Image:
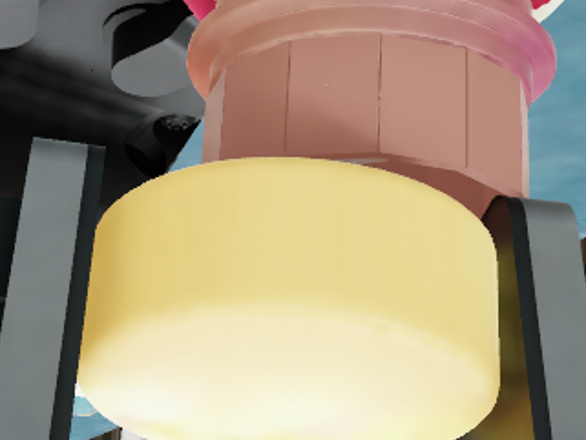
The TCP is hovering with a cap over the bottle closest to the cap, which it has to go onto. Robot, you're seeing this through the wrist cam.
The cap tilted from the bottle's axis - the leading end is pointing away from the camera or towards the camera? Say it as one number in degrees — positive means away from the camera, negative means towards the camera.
+7

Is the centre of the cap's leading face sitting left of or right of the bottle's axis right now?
left

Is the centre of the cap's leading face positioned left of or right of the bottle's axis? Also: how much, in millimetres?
6.3 mm left
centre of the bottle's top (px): (363,218)
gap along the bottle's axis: 4.5 mm
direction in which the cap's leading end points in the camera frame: [0.04, -0.86, 0.51]
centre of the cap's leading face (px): (297,241)
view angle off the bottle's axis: 70°

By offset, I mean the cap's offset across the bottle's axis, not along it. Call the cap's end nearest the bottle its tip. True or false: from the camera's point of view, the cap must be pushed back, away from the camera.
True

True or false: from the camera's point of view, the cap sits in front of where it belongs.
True
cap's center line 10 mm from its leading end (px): (293,338)

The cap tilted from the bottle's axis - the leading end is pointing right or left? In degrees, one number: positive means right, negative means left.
-1
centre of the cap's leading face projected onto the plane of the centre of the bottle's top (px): (300,198)
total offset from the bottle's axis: 7.9 mm
